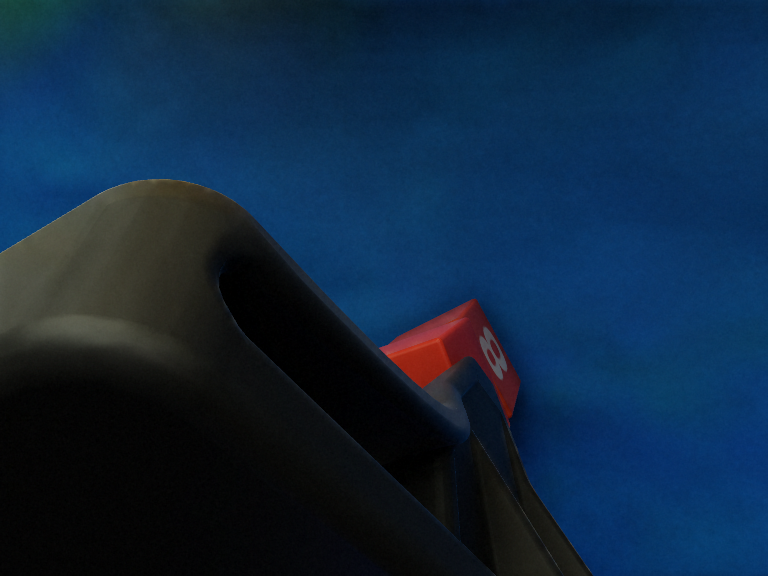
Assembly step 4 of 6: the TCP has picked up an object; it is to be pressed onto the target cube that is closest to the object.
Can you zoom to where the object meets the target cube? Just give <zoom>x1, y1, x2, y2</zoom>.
<zoom>280, 230, 540, 490</zoom>
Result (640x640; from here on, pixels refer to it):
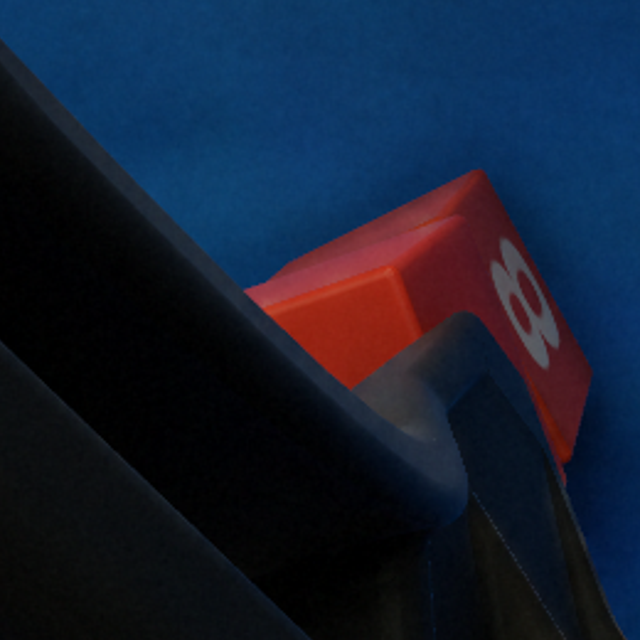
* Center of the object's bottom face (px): [387, 388]
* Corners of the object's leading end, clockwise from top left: [215, 299], [465, 210], [571, 484], [312, 555]
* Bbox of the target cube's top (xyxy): [208, 214, 576, 562]
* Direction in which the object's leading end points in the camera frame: [0.34, -0.10, 0.94]

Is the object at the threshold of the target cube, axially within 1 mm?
No
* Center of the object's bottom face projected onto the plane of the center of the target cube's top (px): [396, 374]

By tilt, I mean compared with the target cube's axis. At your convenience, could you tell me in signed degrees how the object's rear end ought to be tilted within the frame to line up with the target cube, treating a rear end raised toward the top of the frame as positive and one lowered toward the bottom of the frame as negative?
-4°

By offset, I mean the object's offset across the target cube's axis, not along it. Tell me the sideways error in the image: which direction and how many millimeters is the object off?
Right, 1 mm

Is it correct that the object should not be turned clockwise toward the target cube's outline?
Yes

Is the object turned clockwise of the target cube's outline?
Yes.

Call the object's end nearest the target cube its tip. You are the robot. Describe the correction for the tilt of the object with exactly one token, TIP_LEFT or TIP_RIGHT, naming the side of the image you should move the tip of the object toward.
TIP_LEFT

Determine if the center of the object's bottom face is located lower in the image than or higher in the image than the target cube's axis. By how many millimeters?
2 mm higher

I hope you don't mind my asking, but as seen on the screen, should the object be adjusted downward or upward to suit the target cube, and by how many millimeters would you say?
Downward, 2 mm
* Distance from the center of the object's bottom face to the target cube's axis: 3 mm
